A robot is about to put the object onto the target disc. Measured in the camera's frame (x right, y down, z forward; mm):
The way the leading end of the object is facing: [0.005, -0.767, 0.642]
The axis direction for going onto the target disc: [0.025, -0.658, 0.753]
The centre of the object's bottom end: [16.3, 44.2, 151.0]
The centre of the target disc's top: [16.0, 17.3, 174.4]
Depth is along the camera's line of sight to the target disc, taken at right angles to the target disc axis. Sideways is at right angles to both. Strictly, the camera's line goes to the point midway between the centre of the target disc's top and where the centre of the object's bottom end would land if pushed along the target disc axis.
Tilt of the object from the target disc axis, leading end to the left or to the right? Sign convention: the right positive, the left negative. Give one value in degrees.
0
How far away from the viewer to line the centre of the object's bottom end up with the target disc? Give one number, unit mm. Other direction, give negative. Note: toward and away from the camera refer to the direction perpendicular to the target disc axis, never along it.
-5
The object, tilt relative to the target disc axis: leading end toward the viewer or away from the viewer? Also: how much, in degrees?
toward, 9 deg
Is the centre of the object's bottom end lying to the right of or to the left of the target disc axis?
right
